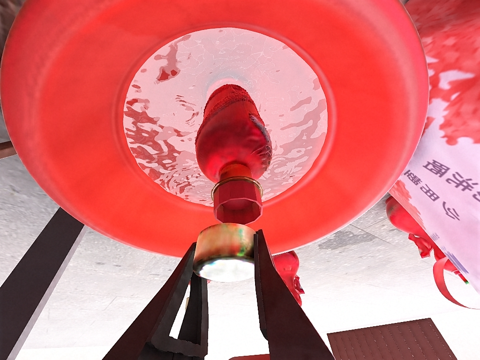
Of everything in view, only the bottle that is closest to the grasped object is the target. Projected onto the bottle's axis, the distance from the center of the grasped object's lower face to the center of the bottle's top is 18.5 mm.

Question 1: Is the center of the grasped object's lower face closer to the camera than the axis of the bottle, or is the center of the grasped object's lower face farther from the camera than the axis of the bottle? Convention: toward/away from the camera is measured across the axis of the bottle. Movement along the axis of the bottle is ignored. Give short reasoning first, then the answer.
Leading end at x=228, y=239, bottle at x=238, y=213
Gap along the axis ≈ 18.5 mm
Pushed straight on, it lands at x=227, y=218
Its miss has a component of 4.4 px farther from the camera
Scale that way ≈ 0.68 px/mm
Offset = 4.4 / 0.68 = 6.5 mm
Answer: Farther

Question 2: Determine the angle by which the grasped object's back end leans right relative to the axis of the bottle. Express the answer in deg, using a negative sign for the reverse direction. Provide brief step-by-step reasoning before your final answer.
Leading end at x=228, y=239
20 mm back along its center line: x=228, y=266
If it were straight, that would be at x=229, y=267
The difference has a component of 0.9 px left
At about 1.47 px/mm, that's 0.9 / 1.47 = 0.6 mm
Its back end leans asin(0.6 / 20) = 2° that way, so its leading end points right
Answer: -2

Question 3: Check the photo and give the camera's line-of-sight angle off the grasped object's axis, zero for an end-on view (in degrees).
61

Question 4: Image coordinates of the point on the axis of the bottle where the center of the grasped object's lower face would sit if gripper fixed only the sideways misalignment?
x=240, y=234
